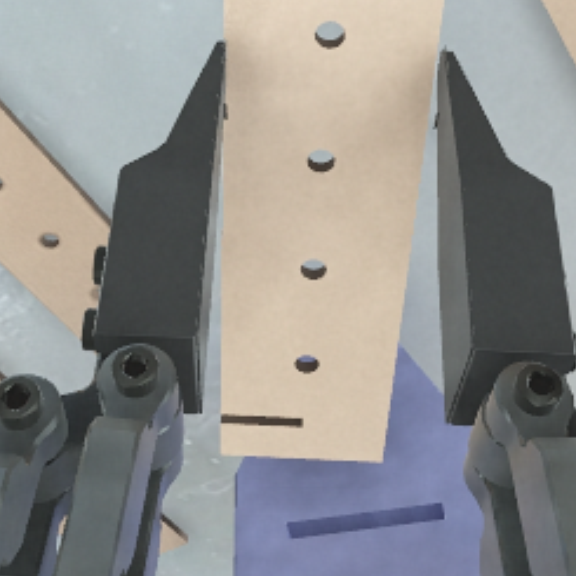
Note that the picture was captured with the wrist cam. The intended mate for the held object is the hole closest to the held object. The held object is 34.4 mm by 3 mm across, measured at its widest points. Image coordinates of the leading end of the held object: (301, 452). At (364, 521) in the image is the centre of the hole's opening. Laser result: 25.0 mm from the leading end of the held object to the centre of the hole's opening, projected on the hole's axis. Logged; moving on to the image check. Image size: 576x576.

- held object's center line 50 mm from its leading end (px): (313, 273)
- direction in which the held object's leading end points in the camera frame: [-0.03, 0.84, 0.54]
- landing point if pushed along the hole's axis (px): (318, 522)
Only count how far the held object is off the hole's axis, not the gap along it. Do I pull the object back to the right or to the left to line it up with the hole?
right
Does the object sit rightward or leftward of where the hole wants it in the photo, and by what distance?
Leftward, 10.2 mm
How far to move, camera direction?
2.4 mm toward the camera.
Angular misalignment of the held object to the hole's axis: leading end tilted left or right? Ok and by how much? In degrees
left, 12°
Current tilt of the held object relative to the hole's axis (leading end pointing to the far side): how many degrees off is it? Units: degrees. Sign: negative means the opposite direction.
-1
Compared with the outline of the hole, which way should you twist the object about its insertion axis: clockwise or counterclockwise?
Twist it counterclockwise.
